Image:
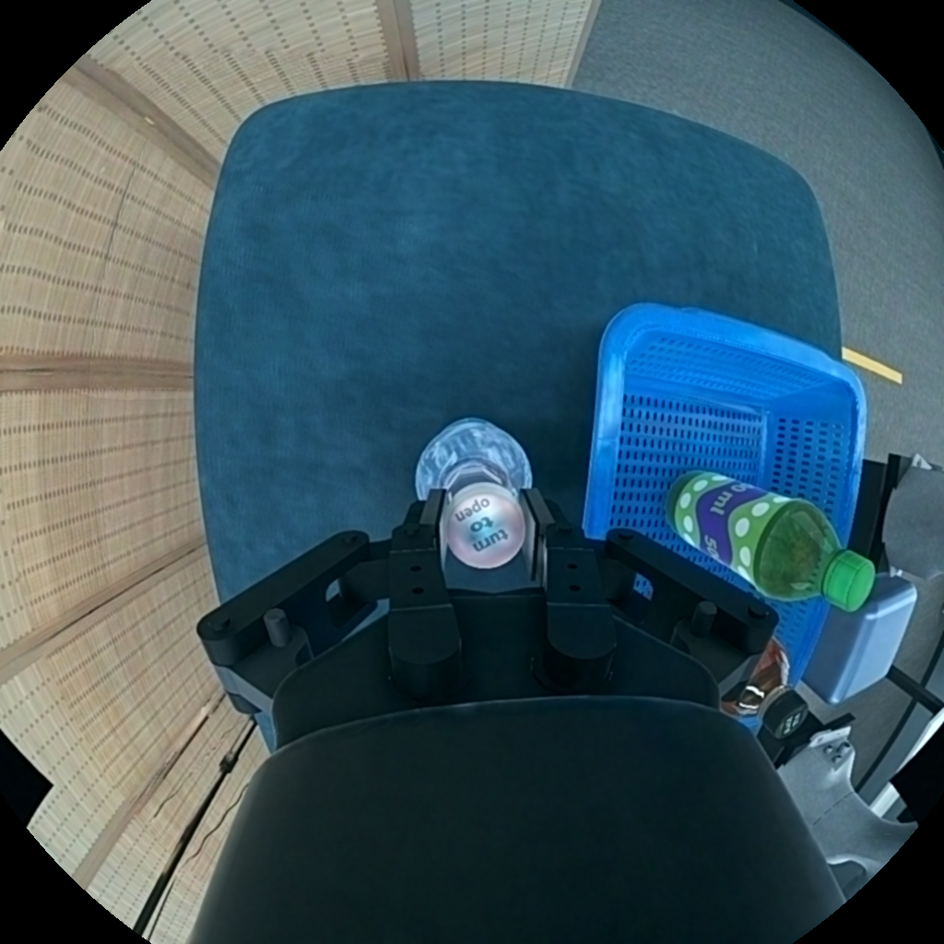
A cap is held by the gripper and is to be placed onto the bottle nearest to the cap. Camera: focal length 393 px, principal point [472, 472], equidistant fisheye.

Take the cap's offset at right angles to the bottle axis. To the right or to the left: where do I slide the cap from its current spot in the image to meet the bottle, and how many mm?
To the left, 3 mm
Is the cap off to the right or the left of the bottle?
It's off to the right.
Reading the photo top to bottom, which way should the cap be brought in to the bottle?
Toward the top
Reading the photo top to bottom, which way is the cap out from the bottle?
Toward the bottom
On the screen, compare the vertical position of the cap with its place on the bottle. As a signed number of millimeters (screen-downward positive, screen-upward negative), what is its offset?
+7 mm
